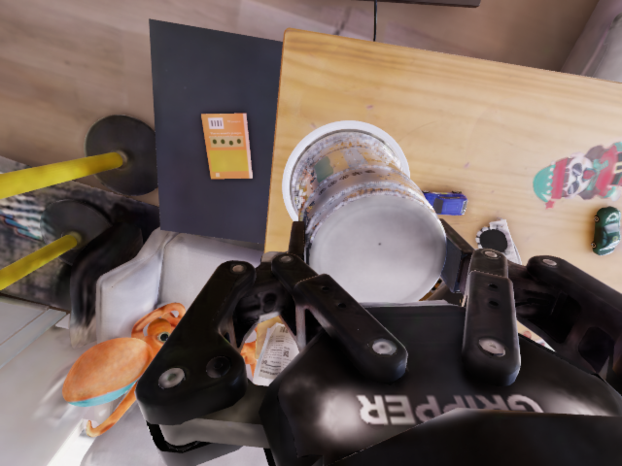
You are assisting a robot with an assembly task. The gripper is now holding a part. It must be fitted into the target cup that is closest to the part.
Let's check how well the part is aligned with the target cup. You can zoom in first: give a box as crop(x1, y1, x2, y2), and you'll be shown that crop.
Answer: crop(210, 0, 460, 250)
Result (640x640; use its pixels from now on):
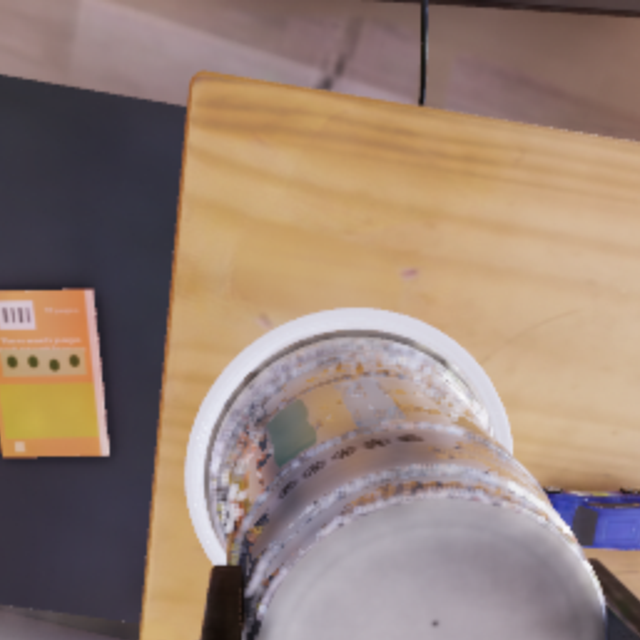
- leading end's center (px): (349, 482)
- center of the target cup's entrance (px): (348, 482)
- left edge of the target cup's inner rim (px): (192, 482)
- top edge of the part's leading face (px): (357, 328)
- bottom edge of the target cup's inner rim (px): (342, 623)
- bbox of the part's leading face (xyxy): [204, 328, 496, 613]
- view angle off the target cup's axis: 15 degrees
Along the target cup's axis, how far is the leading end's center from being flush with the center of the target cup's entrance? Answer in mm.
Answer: Hard to tell from this far: roughly 6 to 35 mm. A closer look would help.
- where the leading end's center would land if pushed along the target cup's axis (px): (343, 467)
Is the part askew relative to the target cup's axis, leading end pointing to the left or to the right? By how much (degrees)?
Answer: left, 1 degree
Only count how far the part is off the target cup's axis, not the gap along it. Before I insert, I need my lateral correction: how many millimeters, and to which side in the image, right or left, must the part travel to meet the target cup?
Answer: 2.2 mm, right
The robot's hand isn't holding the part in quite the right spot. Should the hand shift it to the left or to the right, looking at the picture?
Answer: It should shift it to the right.
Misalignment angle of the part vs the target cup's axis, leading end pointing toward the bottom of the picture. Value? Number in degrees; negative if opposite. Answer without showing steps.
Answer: -1
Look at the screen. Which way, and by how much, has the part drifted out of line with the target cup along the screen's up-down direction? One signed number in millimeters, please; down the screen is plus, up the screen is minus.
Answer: -5.4 mm
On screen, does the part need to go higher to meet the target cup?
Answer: No
